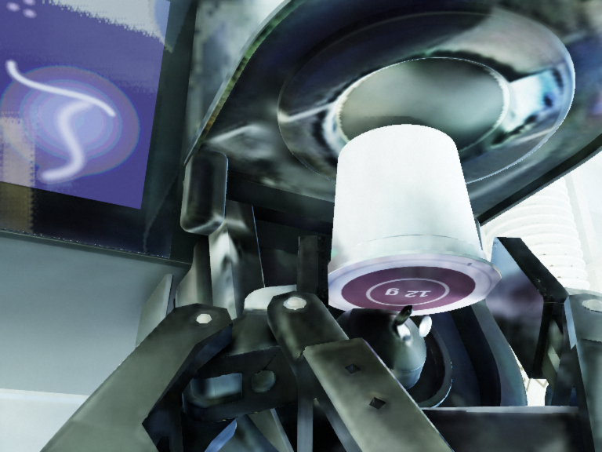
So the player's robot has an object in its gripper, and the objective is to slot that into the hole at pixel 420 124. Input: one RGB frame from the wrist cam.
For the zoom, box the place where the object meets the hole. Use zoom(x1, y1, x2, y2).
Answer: zoom(240, 20, 590, 370)
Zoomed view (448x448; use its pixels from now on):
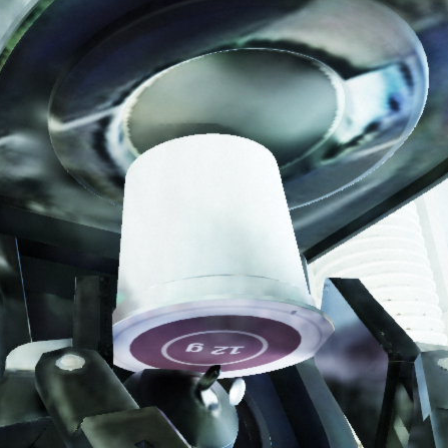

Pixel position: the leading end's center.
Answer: (200, 175)

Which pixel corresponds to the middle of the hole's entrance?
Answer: (231, 133)

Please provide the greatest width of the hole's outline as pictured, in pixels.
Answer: 243

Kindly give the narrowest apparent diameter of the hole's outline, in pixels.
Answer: 141

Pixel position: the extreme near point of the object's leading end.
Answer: (194, 131)

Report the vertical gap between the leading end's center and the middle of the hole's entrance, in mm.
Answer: 3

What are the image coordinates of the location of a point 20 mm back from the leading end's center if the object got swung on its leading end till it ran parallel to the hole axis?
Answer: (206, 247)

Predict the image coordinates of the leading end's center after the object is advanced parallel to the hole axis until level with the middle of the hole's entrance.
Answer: (199, 166)

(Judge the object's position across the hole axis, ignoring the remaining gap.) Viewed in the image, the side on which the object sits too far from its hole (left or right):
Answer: Left

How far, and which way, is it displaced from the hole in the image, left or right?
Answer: 8 mm left

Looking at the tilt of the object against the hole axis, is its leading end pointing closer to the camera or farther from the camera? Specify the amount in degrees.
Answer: 1 deg closer

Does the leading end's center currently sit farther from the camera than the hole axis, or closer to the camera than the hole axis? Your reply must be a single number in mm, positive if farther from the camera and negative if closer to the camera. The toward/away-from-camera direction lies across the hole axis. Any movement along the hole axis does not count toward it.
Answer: 12

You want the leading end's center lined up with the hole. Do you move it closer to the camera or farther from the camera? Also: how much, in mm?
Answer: 12 mm closer
